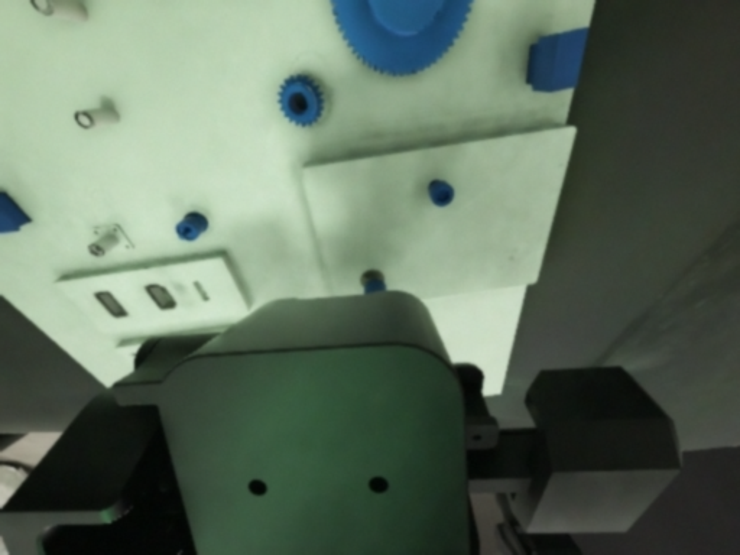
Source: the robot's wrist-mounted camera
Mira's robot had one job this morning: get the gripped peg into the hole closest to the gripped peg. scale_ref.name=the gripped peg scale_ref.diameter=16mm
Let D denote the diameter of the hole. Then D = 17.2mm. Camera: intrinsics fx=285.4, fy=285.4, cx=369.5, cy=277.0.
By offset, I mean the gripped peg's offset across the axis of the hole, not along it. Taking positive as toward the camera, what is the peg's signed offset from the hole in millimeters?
-4 mm
